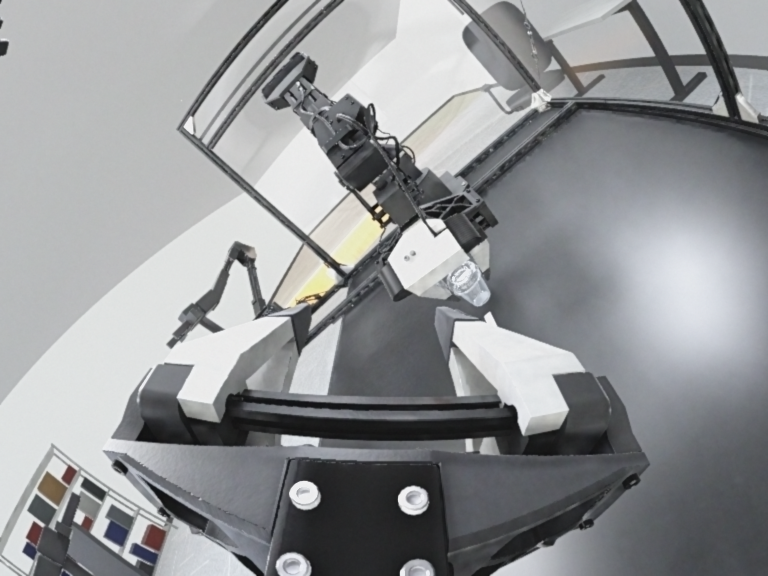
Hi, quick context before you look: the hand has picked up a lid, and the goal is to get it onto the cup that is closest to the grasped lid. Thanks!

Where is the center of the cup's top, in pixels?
(466, 281)
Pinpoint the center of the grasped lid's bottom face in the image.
(463, 277)
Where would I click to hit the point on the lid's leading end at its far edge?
(456, 270)
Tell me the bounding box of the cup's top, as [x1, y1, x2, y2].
[453, 268, 480, 294]
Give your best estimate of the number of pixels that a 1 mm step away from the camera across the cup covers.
0.4
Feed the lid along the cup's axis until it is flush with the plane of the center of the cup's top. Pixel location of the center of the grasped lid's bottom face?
(465, 279)
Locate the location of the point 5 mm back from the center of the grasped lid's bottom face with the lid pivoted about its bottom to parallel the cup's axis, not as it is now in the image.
(461, 275)
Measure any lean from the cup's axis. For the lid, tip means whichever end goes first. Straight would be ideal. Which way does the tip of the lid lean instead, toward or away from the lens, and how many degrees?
Away from the lens, 6.5°
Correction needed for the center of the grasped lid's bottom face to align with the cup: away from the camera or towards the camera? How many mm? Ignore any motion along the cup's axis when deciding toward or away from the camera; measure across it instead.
Unclear from this view: probably between 11 mm towards and 0 mm. A closer look or another angle would help.
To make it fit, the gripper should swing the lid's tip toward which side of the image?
Right
